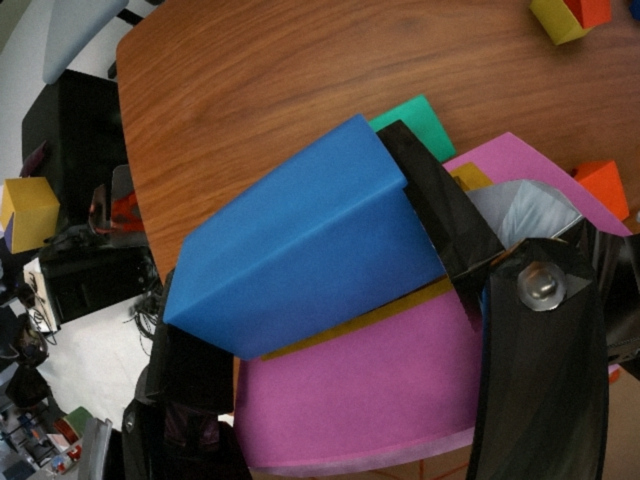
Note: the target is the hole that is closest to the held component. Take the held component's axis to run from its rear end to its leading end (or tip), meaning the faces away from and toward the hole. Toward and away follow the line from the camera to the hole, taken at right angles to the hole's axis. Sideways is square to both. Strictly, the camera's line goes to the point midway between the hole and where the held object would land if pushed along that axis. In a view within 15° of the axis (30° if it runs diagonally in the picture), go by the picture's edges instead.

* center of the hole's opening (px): (378, 255)
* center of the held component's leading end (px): (327, 280)
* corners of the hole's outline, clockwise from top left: (285, 261), (457, 175), (513, 243), (281, 344)
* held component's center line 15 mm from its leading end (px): (292, 251)
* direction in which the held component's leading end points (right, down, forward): [0.56, 0.55, 0.62]
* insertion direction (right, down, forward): [0.52, 0.65, 0.56]
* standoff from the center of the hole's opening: 3.8 mm
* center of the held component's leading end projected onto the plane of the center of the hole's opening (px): (334, 288)
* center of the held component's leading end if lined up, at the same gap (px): (372, 246)
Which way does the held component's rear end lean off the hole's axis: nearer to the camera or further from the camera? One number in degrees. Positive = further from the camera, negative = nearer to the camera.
-5
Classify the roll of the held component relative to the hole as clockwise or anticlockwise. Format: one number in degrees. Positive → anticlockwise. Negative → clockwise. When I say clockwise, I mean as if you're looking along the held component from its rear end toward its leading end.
1
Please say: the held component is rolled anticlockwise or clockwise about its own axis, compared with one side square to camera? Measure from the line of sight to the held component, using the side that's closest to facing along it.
clockwise
